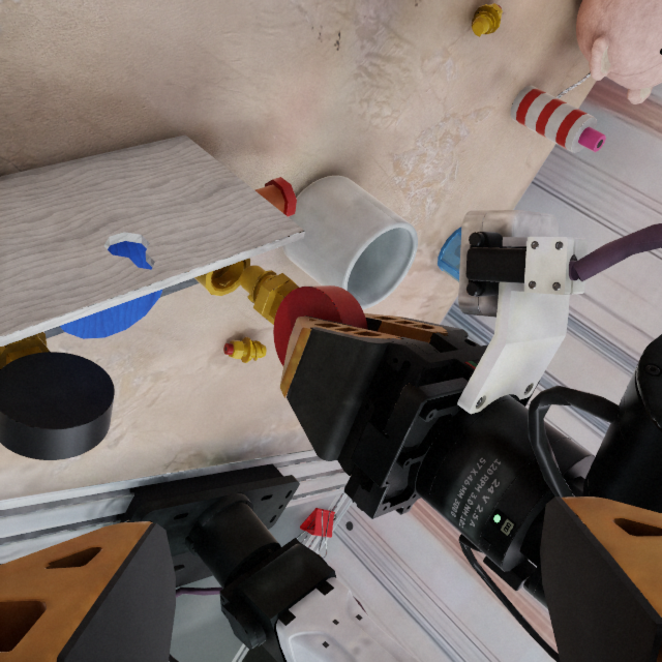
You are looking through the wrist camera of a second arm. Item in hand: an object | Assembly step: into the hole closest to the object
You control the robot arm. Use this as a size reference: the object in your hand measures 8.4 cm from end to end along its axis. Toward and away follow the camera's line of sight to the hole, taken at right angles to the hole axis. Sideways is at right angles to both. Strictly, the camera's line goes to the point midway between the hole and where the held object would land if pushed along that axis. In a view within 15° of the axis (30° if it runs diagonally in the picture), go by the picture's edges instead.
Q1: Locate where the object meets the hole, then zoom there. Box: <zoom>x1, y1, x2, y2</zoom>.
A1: <zoom>180, 210, 320, 350</zoom>
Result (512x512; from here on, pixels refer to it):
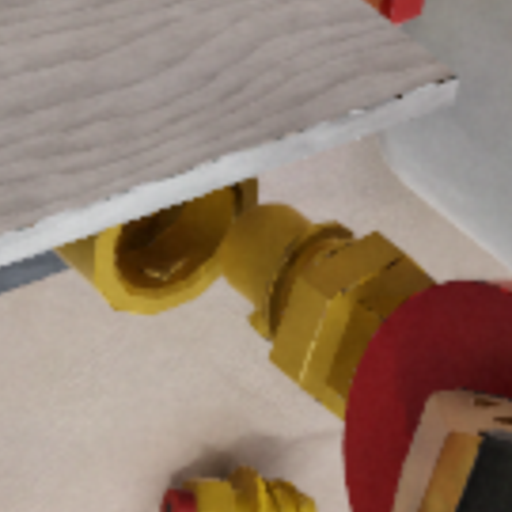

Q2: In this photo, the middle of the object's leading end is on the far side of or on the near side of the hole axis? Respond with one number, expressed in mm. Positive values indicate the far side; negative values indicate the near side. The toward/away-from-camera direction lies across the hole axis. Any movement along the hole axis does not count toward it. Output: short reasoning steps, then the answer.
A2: Leading end at (255, 241), hole at (178, 233)
Gap along the axis ≈ 7.9 mm
Pushed straight in, it lands at (224, 212)
Its miss has a component of 19.5 px to the far side
Scale that way ≈ 4.31 px/mm
Offset = 19.5 / 4.31 = 4.5 mm
Answer: +4.5

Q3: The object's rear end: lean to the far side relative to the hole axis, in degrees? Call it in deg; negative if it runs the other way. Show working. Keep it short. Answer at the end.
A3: If it were straight, the object would be seen about 52° from end-on
It's seen about 49° from end-on
Its rear end leans 52 - 49 = 3° to the near side, so its leading end points to the far side
Answer: -3

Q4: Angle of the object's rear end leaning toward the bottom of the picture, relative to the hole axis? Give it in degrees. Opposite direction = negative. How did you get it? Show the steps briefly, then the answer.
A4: Leading end at (255, 241)
30 mm back along its center line: (380, 343)
If it were straight, that would be at (378, 353)
The difference has a component of 8.1 px toward the top of the picture
At about 7.04 px/mm, that's 8.1 / 7.04 = 1.2 mm
Its rear end leans asin(1.2 / 30) = 2° that way, so its leading end points toward the bottom of the picture
Answer: -2
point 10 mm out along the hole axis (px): (218, 269)
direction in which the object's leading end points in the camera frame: [-0.65, -0.53, 0.54]
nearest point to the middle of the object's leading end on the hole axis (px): (209, 261)
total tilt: 3 degrees
